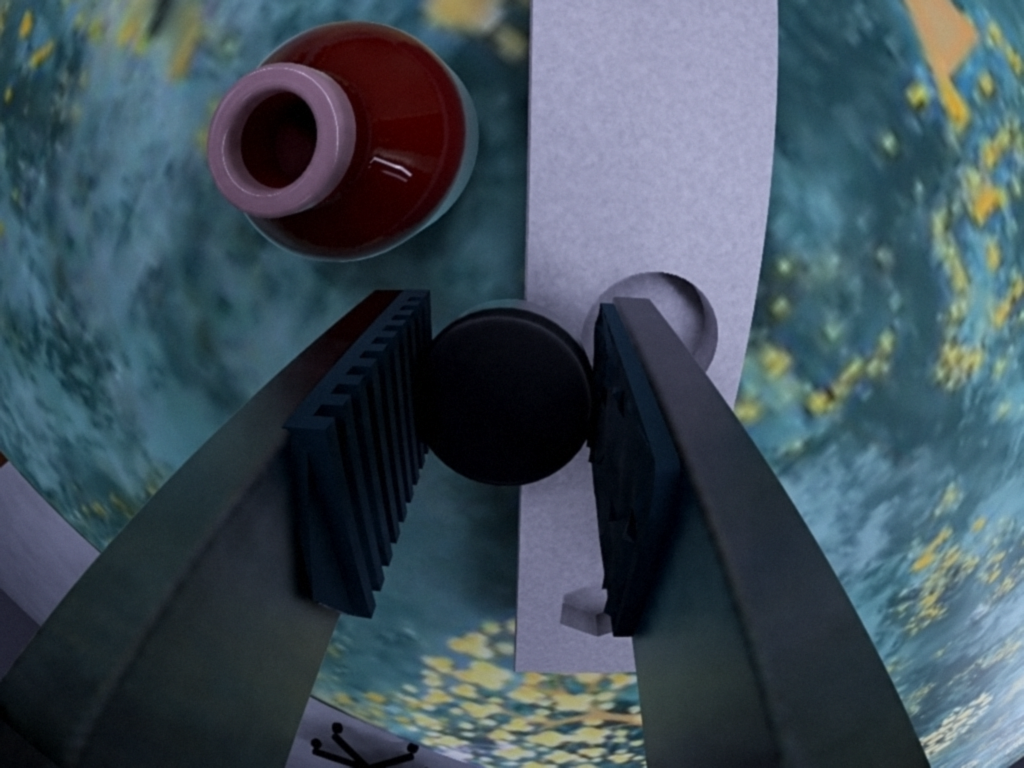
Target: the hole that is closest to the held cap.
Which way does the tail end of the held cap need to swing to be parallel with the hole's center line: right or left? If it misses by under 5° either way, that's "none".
none
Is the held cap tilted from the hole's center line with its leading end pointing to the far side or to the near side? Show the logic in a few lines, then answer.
If it were straight, the held cap would be seen about 26° from end-on
It's seen about 13° from end-on
Its tail end leans 26 - 13 = 13° to the near side, so its leading end points to the far side
So: Far side
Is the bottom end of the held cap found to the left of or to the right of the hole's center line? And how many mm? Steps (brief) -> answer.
Leading end at (508, 380), hole at (651, 341)
Gap along the axis ≈ 13.7 mm
Pushed straight in, it lands at (513, 348)
Its miss has a component of 137.3 px left
Scale that way ≈ 5.41 px/mm
Offset = 137.3 / 5.41 = 25.4 mm
So: Left, 25.4 mm
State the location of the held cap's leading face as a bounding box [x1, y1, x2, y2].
[429, 299, 589, 455]
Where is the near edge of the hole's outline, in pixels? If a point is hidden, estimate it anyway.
(639, 273)
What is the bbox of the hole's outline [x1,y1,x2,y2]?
[580, 271, 717, 404]
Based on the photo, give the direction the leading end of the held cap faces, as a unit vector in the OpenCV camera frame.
[0.05, -0.23, 0.97]
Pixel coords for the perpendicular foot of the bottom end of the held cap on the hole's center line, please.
(668, 372)
